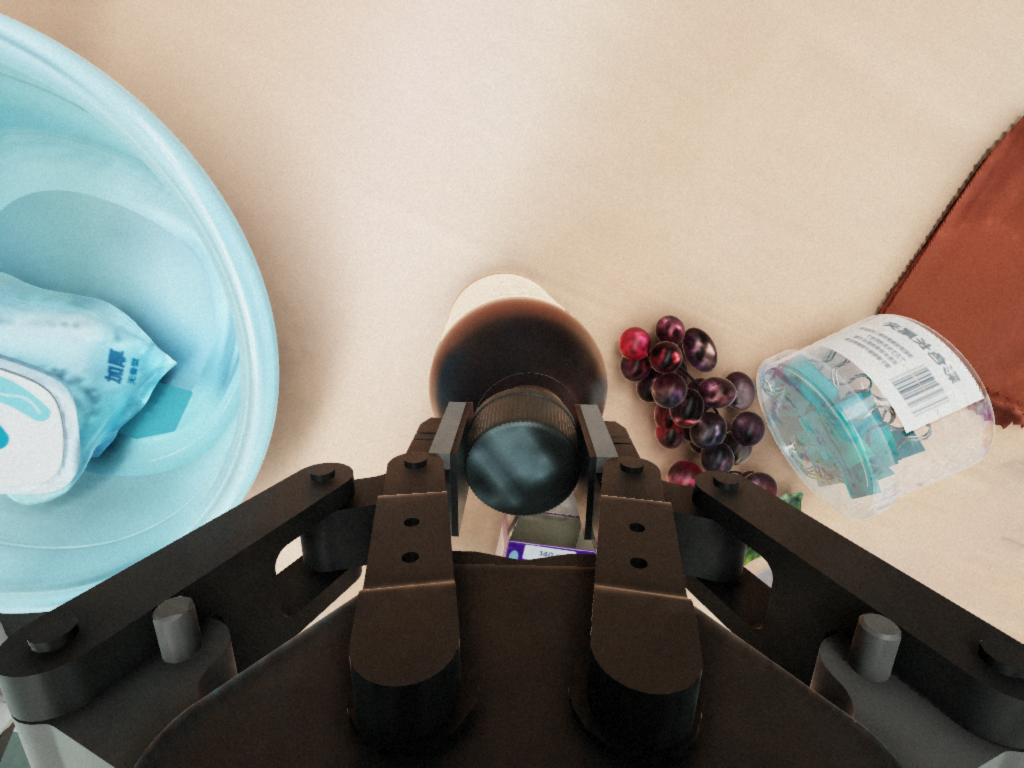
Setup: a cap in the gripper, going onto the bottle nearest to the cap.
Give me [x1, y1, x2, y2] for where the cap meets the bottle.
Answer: [370, 270, 620, 520]
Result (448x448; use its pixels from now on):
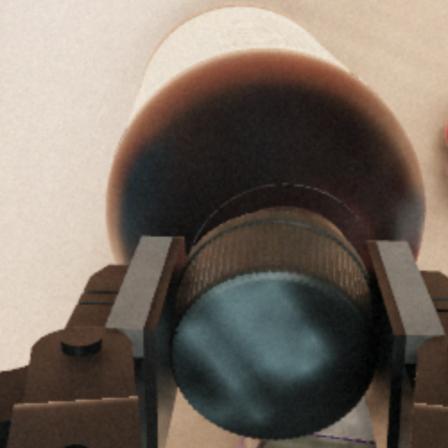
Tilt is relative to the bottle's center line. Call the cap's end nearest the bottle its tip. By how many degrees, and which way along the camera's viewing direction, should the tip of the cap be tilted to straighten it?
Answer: 7.7° away from the camera
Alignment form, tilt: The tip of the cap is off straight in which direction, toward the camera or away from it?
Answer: The tip is off straight by 7.7° toward the camera.
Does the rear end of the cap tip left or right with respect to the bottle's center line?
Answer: Left
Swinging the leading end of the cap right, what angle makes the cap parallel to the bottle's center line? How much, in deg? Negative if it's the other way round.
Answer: -6.7
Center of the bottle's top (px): (282, 277)
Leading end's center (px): (273, 297)
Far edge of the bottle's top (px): (302, 361)
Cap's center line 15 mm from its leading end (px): (272, 351)
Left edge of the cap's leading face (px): (179, 313)
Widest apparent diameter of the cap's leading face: 194 px
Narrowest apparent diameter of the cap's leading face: 166 px
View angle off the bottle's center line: 21.7°
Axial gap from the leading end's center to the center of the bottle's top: 0.0091 m
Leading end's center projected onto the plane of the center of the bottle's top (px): (269, 277)
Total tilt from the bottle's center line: 10.2°
